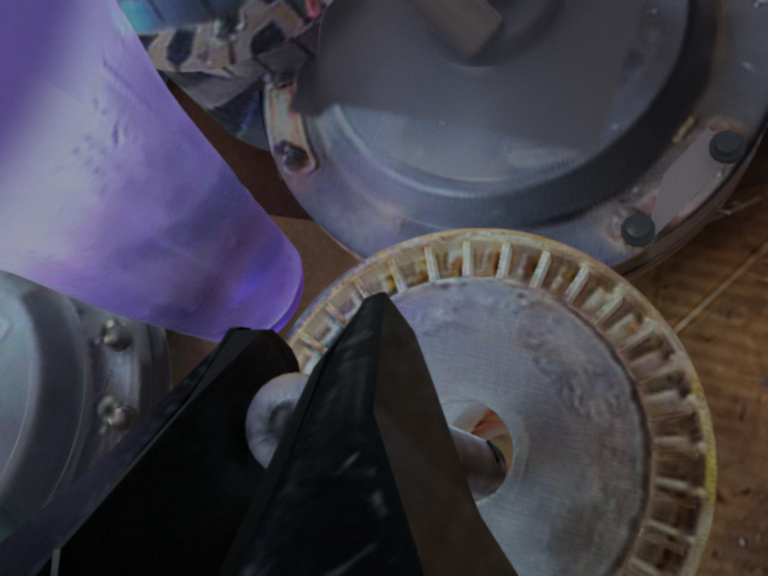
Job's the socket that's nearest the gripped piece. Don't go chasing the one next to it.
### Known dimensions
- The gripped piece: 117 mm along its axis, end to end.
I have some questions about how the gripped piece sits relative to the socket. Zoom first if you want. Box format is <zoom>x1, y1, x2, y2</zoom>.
<zoom>360, 276, 660, 576</zoom>
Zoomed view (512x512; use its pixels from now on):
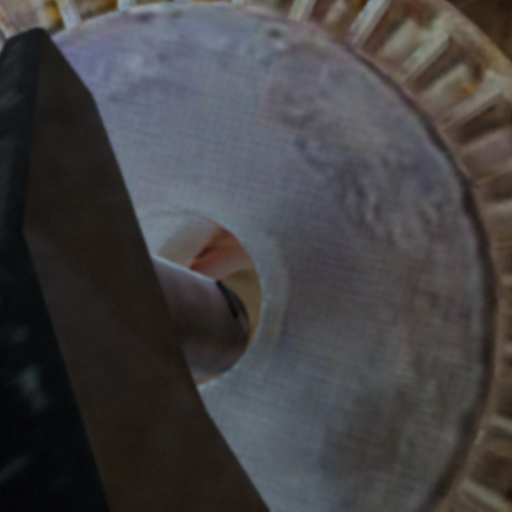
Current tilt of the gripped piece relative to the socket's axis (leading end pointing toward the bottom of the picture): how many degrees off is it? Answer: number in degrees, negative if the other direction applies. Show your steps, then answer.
Leading end at (202, 327)
10 mm back along its center line: (189, 324)
If it were straight, that would be at (189, 323)
The difference has a component of 1.3 px toward the bottom of the picture
At about 7.37 px/mm, that's 1.3 / 7.37 = 0.2 mm
Its back end leans asin(0.2 / 10) = 1° that way, so its leading end points toward the top of the picture
=> -1
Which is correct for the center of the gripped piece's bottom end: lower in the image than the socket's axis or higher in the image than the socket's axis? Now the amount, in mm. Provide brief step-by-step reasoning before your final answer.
Leading end at (202, 327), socket at (174, 298)
Gap along the axis ≈ 14.3 mm
Pushed straight in, it lands at (220, 333)
Its miss has a component of 35.9 px toward the bottom of the picture
Scale that way ≈ 6.55 px/mm
Offset = 35.9 / 6.55 = 5.5 mm
=> lower, 5.5 mm
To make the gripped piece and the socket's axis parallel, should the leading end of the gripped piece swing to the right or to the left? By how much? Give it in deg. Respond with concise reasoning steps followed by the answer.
Leading end at (202, 327)
10 mm back along its center line: (189, 324)
If it were straight, that would be at (189, 323)
The difference has a component of 0.1 px to the right
At about 7.12 px/mm, that's 0.1 / 7.12 = 0.0 mm
Its back end leans asin(0.0 / 10) = 0° that way
=> 0°
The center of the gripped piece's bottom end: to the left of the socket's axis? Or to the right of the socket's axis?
right
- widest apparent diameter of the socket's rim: 177 px
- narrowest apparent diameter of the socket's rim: 170 px
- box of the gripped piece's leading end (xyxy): [155, 278, 250, 377]
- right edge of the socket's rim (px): (262, 296)
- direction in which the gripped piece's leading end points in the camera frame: [0.29, 0.25, 0.92]
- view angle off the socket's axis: 13°
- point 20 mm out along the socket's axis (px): (145, 287)
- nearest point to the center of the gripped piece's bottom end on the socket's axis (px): (154, 290)
